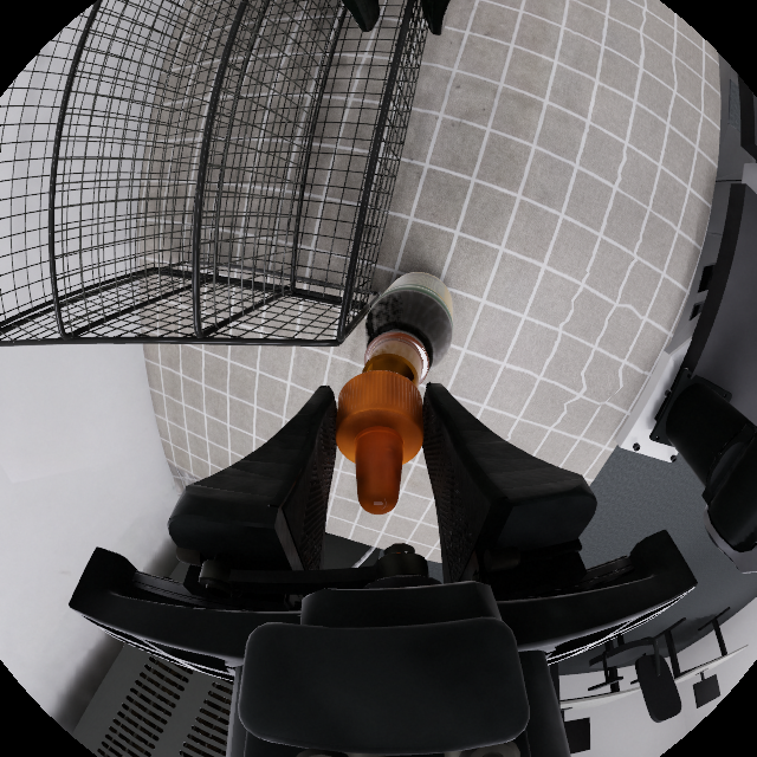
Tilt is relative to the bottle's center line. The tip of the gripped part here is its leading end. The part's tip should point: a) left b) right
b
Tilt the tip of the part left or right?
Right
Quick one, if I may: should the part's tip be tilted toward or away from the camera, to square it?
Away
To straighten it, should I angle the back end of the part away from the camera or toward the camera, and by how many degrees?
Toward the camera, 5 degrees
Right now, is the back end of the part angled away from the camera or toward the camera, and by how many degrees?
Away from the camera, 5 degrees
